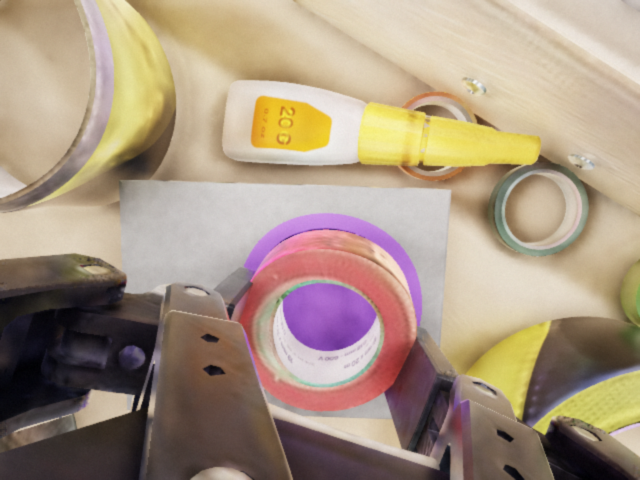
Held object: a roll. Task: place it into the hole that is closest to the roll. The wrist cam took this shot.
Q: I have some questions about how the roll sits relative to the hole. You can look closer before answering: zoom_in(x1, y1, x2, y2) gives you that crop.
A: zoom_in(160, 120, 460, 420)
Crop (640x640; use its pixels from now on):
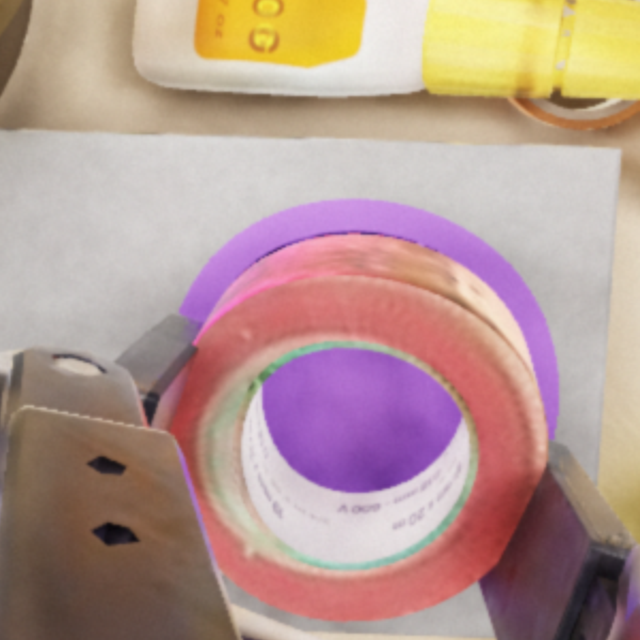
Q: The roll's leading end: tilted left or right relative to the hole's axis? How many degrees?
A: 4.0 degrees right
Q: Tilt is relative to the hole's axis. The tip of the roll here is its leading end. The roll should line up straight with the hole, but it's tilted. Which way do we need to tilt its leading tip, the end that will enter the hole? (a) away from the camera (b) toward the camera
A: a
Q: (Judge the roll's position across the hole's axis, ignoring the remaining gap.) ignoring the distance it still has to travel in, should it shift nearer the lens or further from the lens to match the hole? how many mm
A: further from the lens, 4.2 mm
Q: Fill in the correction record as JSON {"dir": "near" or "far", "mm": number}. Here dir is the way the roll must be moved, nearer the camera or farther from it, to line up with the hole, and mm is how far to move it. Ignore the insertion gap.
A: {"dir": "far", "mm": 4.2}
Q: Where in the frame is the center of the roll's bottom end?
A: (358, 400)
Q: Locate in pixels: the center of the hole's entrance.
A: (354, 406)
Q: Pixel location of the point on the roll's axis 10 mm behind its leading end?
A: (354, 434)
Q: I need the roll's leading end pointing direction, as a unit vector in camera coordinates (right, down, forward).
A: [0.08, -0.32, 0.94]
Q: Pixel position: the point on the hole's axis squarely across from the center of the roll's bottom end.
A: (354, 427)
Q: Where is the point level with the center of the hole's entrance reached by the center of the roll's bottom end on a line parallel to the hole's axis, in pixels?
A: (358, 380)
